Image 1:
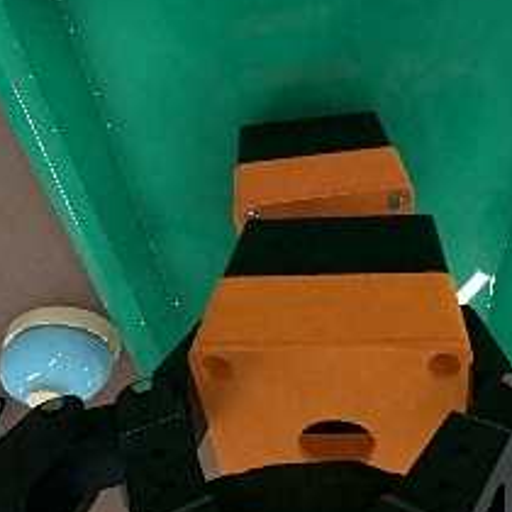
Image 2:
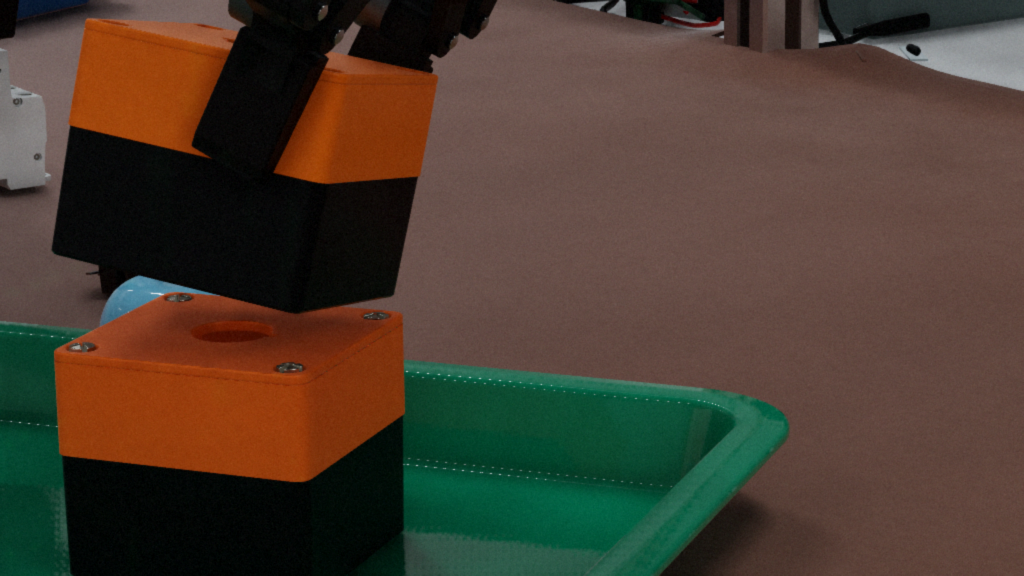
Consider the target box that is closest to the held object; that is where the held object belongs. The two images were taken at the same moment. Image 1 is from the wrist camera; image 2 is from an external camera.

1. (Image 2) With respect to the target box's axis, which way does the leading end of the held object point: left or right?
Left
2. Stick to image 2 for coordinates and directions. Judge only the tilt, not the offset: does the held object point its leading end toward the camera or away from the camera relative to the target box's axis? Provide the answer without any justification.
Toward
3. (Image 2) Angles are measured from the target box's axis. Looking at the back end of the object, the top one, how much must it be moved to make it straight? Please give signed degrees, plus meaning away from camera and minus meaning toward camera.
-5°
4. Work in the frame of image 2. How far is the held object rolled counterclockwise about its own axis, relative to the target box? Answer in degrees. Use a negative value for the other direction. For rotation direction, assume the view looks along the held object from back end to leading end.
0
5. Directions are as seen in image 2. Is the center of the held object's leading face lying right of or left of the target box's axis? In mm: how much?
Left, 0.9 mm
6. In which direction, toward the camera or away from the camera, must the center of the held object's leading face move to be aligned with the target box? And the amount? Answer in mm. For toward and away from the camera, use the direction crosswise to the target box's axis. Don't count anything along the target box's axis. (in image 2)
Away, 3.0 mm
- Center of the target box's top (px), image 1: [330, 267]
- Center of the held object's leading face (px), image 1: [343, 295]
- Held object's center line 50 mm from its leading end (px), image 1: [338, 402]
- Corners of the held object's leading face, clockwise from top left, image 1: [243, 218], [434, 212], [428, 361], [269, 363]
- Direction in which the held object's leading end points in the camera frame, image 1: [0.04, -0.49, 0.87]
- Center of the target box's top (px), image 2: [231, 331]
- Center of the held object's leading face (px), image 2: [226, 275]
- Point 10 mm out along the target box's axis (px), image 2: [230, 296]
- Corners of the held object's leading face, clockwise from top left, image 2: [46, 252], [163, 239], [397, 296], [297, 315]
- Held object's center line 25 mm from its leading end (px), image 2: [241, 188]
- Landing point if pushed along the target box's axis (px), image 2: [228, 333]
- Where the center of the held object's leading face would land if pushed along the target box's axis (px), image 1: [337, 265]
